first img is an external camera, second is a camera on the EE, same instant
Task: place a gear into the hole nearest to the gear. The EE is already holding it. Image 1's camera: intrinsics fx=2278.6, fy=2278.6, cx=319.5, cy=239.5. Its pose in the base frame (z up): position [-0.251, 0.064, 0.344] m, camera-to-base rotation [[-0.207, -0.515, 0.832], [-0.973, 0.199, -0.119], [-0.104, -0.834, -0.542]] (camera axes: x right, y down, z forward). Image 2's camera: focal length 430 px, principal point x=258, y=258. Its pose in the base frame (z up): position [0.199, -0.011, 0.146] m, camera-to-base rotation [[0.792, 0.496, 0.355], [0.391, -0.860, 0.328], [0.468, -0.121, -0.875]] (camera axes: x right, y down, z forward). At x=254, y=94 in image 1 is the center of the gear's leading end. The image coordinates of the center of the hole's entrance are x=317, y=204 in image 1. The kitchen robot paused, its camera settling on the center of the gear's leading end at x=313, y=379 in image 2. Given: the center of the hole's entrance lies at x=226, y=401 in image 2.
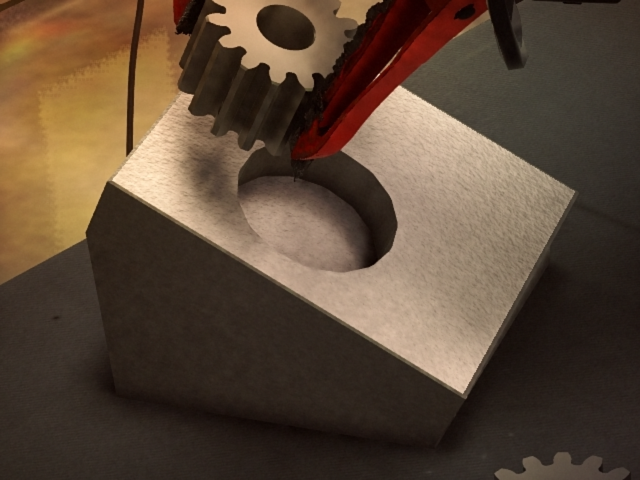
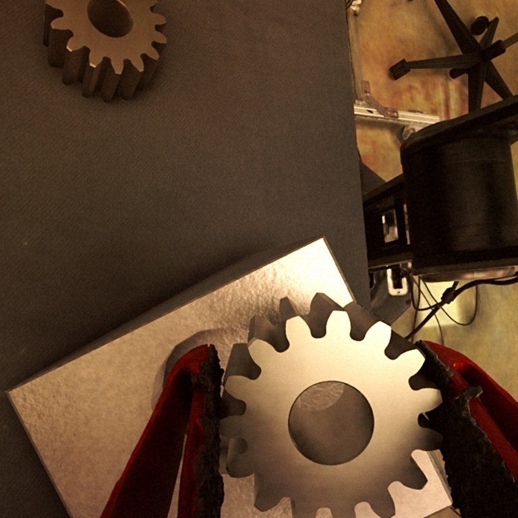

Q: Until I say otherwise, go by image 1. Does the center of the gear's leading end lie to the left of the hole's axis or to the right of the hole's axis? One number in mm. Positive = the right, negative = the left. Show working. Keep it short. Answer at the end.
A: Leading end at x=254, y=94, hole at x=317, y=204
Gap along the axis ≈ 25.4 mm
Pushed straight in, it lands at x=224, y=158
Its miss has a component of 104.1 px to the left
Scale that way ≈ 3.76 px/mm
Offset = 104.1 / 3.76 = 27.7 mm
Answer: -27.7
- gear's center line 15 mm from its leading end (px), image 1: x=273, y=55
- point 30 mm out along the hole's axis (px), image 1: x=356, y=131
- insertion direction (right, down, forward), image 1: [-0.33, 0.62, 0.71]
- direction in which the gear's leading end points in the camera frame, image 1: [-0.33, 0.62, 0.71]
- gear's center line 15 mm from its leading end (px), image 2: x=322, y=402
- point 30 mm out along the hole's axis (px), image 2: x=215, y=448
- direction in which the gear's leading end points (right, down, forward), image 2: [0.00, -0.04, 1.00]
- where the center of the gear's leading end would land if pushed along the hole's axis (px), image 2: x=303, y=352

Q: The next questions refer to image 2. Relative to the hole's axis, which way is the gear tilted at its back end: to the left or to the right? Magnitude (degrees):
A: 0 degrees

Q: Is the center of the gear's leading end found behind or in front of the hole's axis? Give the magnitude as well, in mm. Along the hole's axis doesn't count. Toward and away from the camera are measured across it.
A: in front, 14.6 mm

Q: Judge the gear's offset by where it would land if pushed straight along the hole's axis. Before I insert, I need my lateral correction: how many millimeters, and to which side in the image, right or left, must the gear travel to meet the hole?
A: 23.5 mm, left
